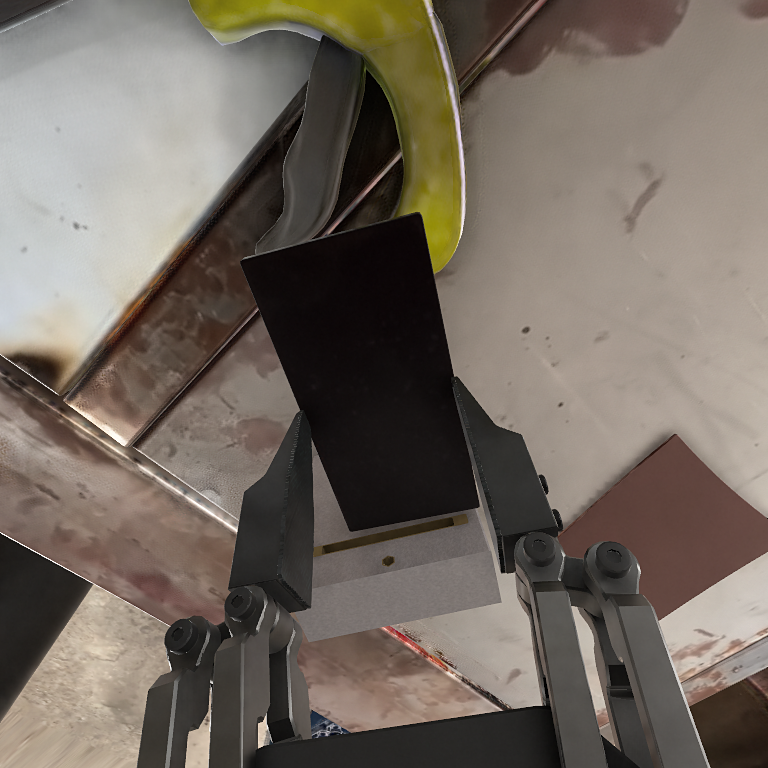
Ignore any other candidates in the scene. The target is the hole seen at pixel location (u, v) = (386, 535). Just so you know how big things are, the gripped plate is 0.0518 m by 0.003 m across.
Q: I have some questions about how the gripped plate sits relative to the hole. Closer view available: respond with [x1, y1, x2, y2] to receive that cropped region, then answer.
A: [230, 130, 690, 590]
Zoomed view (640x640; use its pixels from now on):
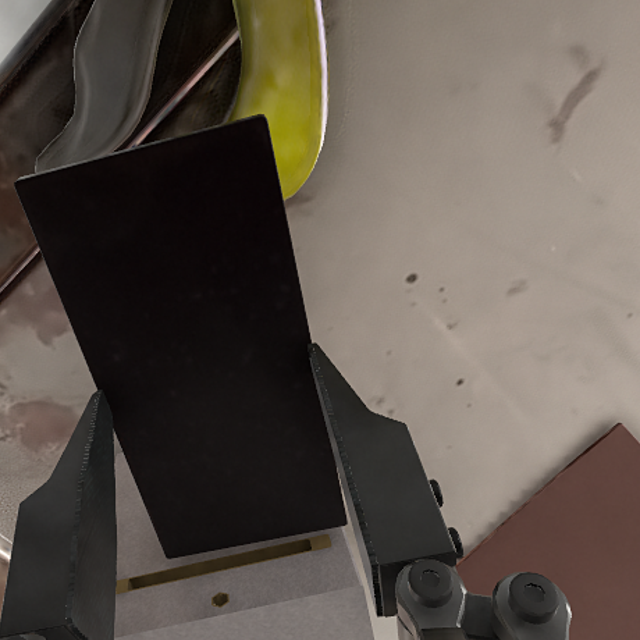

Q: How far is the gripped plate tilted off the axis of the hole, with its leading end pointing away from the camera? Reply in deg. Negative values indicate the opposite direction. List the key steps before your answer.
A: If it were straight, the gripped plate would be seen about 50° from end-on
It's seen about 44° from end-on
Its tail end leans 50 - 44 = 6° closer to the camera, so its leading end points farther from the camera
Answer: 6

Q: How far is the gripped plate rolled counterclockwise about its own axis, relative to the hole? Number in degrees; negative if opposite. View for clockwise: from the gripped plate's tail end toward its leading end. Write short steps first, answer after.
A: Across its leading end, its midline runs from (166, 557) to (347, 521)
Matched to the hole, that would run from (166, 559) to (346, 519)
So it's rolled about 2° clockwise
Answer: -2
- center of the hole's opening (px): (218, 564)
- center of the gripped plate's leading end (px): (255, 539)
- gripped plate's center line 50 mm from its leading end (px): (212, 395)
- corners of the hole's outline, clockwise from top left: (128, 579), (309, 538), (312, 550), (127, 590)
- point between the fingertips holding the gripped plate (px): (205, 371)
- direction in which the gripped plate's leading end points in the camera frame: [0.24, 0.84, 0.49]
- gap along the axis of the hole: 4.8 mm
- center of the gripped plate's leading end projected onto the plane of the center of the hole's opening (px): (259, 552)
